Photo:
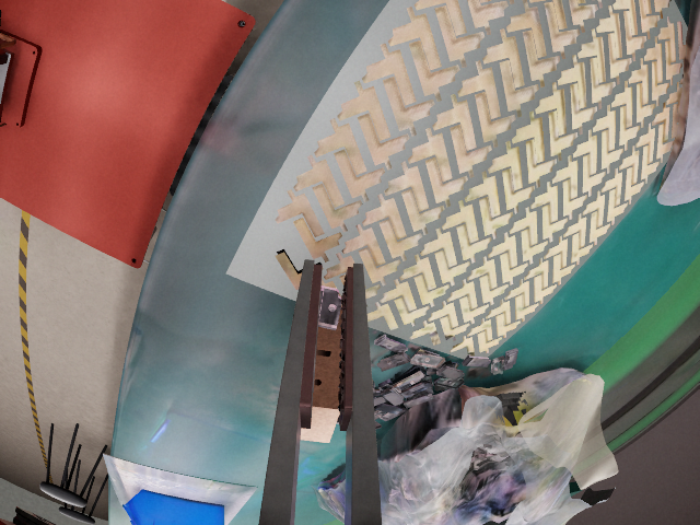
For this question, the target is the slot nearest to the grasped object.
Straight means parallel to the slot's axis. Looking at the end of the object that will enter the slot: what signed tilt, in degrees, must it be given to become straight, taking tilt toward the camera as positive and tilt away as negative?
4°

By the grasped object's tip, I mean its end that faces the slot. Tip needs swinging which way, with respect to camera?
Toward the camera.

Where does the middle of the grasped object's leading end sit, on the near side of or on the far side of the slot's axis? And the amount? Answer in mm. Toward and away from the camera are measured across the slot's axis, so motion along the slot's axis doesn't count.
far side, 2 mm

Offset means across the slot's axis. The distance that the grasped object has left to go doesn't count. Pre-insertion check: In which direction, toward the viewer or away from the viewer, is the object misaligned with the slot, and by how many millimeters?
Away from the viewer, 2 mm

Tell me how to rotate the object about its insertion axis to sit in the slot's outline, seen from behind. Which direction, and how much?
Counterclockwise, 7 degrees

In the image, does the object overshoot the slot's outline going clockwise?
Yes.

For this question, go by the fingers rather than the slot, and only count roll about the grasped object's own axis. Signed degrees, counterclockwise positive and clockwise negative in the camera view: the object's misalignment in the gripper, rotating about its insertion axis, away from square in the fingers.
-8°

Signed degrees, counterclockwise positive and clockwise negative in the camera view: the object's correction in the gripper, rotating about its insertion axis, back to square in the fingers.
8°

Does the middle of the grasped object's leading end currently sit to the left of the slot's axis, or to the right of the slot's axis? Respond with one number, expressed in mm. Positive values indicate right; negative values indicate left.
0

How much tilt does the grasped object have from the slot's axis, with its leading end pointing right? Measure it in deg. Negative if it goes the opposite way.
+1
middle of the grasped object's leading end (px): (326,326)
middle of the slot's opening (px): (320,352)
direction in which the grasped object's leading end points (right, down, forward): [-0.16, 0.76, 0.63]
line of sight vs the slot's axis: 40°
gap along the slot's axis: 15 mm
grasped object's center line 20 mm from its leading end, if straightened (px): (333,289)
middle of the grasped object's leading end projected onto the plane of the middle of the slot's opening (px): (321,349)
